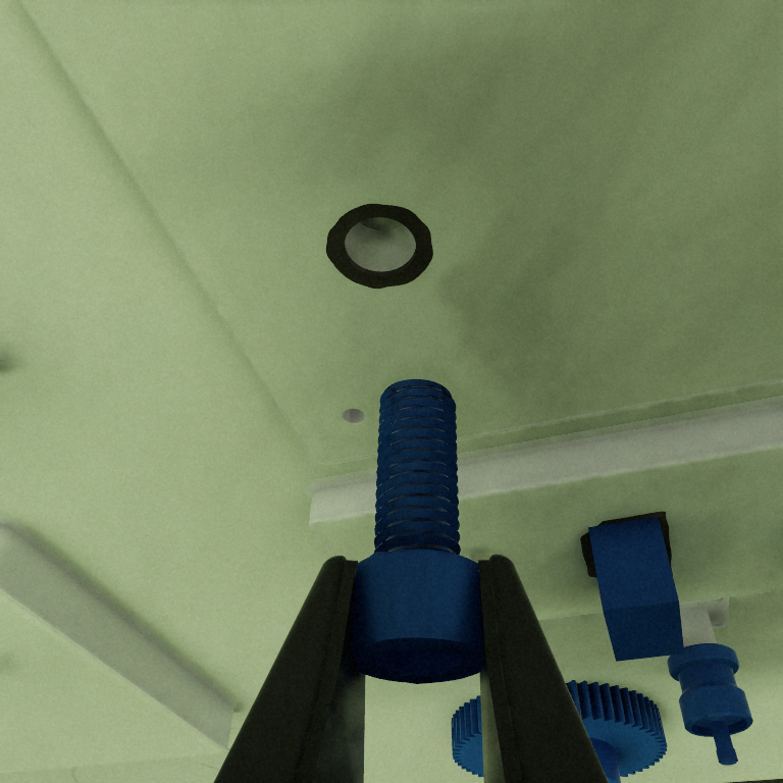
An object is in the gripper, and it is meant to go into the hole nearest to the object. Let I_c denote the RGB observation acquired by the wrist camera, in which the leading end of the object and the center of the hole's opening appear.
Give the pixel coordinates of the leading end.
(417, 401)
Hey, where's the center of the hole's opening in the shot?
(380, 247)
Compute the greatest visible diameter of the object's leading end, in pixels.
77
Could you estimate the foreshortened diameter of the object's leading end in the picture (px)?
44
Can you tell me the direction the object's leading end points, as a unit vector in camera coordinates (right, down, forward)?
[0.02, -0.80, 0.60]
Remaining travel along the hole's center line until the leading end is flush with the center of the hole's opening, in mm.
20.2 mm
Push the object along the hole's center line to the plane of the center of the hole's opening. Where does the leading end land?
(417, 284)
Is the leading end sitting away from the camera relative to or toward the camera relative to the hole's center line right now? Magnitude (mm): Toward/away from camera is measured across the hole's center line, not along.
5.6 mm away
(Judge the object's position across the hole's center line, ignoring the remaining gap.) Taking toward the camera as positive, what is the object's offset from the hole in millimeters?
-5.6 mm
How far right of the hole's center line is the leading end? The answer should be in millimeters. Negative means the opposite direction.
+4.7
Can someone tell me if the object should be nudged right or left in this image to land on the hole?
It should be nudged left.
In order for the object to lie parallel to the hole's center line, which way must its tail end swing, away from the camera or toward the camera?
Toward
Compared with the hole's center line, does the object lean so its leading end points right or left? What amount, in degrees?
0°
